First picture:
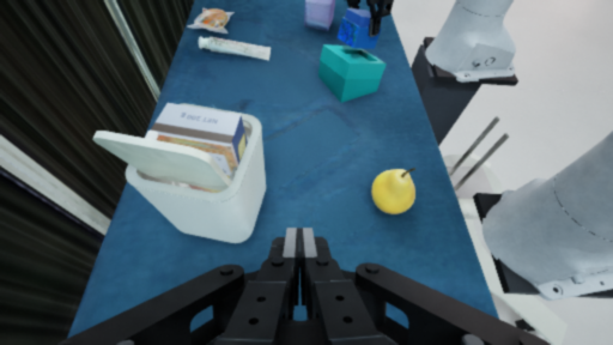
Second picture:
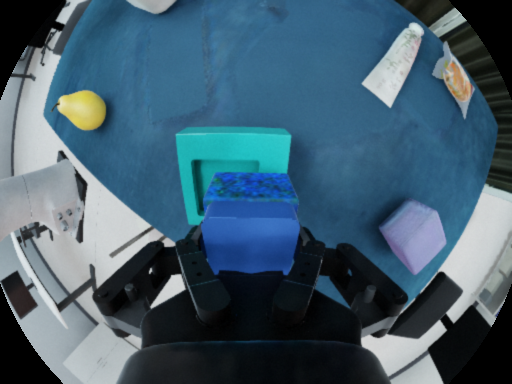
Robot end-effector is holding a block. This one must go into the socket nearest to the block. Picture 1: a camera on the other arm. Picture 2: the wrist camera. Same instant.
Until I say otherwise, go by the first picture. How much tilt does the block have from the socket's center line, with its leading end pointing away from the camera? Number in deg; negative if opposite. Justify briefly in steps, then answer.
If it were straight, the block would be seen about 77° from end-on
It's seen about 76° from end-on
Its back end leans 77 - 76 = 1° closer to the camera, so its leading end points farther from the camera
Answer: 1
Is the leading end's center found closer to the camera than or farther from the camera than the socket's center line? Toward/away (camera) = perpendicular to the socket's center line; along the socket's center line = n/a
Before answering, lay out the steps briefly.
The first picture: leading end at (355, 43), socket at (358, 55)
The second picture: leading end at (250, 204), socket at (225, 190)
Let g be the gap along the axis, d the offset away from the first picture's camera, and s the offset to the right in the first picture
s ≈ -13.4 mm
In the first picture it looks 22.3 mm out along the axis: 0.97 g + 0.26 d = 22.3
In the second picture it looks 25.2 mm across the axis (right is positive): 0.87 d - 0.49 s = 25.2
Solving: g = 17.2 mm, d = 21.4 mm
Answer: farther
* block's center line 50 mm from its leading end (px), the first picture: (363, 18)
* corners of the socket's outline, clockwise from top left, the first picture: (338, 49), (360, 49), (378, 61), (355, 60)
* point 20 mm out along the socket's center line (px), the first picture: (361, 45)
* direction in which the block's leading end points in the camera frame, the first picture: [-0.20, 0.74, 0.64]
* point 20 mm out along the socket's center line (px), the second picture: (223, 201)
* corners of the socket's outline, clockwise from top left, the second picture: (190, 159), (260, 160), (256, 217), (197, 215)
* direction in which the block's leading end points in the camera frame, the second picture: [-0.02, -0.48, 0.88]
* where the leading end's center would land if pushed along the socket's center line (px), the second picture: (250, 195)
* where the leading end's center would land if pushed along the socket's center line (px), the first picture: (353, 50)
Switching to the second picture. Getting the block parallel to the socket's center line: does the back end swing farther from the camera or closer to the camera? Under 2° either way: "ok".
ok
